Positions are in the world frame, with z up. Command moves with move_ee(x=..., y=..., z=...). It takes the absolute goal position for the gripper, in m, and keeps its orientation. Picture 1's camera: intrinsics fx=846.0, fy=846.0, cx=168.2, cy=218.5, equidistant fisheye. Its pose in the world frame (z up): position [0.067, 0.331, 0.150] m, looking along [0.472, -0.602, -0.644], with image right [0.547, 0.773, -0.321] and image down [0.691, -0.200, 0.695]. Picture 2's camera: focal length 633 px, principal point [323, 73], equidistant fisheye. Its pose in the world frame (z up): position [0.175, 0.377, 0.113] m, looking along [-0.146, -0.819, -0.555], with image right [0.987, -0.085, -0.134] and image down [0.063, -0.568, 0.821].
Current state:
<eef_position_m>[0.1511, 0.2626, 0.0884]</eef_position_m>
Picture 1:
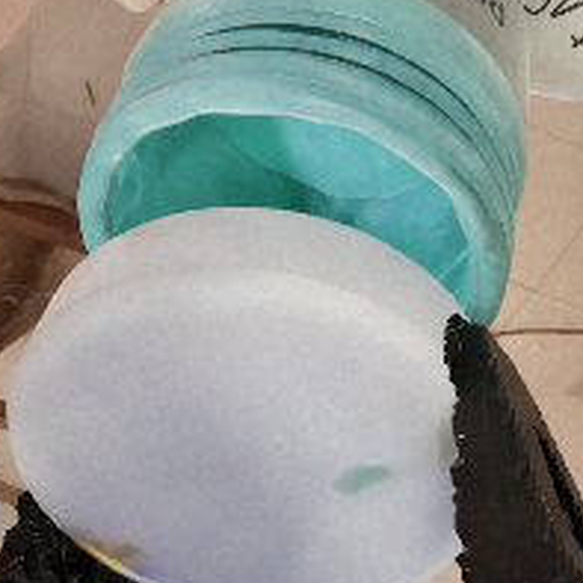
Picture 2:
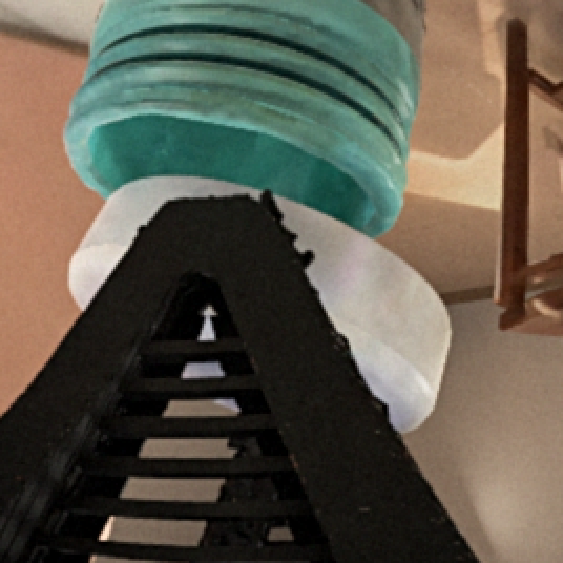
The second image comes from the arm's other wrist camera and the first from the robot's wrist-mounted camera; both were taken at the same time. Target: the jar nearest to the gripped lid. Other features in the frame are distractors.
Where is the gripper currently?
[0.1511, 0.2626, 0.0884]
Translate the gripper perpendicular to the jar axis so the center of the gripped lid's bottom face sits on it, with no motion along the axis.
move_ee(x=0.1406, y=0.2677, z=0.0884)
